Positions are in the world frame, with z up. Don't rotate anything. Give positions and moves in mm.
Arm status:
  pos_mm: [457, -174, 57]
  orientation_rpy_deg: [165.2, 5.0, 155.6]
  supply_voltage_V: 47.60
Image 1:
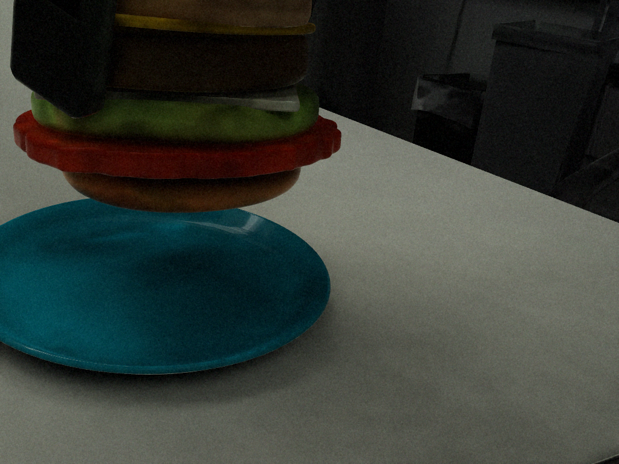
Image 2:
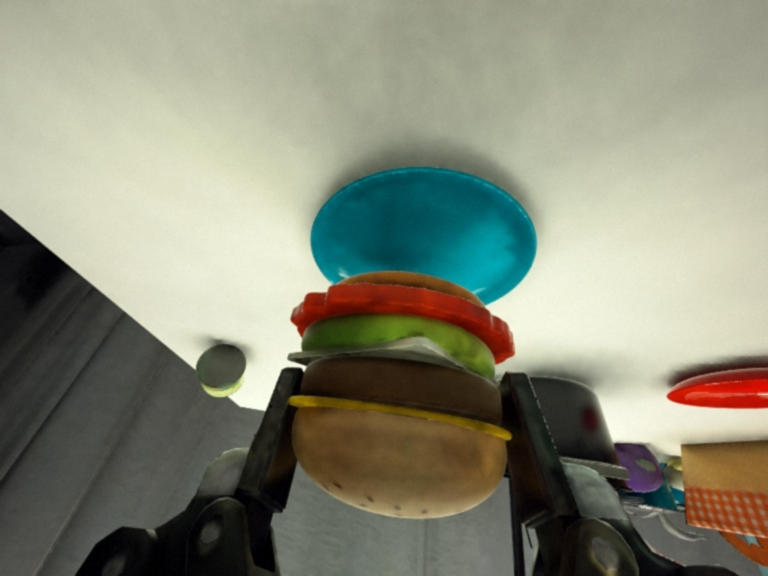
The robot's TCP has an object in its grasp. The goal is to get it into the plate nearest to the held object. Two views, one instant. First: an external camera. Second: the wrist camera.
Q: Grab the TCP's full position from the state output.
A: [457, -174, 57]

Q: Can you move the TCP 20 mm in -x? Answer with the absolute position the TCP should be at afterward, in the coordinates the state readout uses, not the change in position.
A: [437, -174, 57]

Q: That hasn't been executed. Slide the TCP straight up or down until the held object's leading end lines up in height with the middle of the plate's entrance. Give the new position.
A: [457, -174, 31]
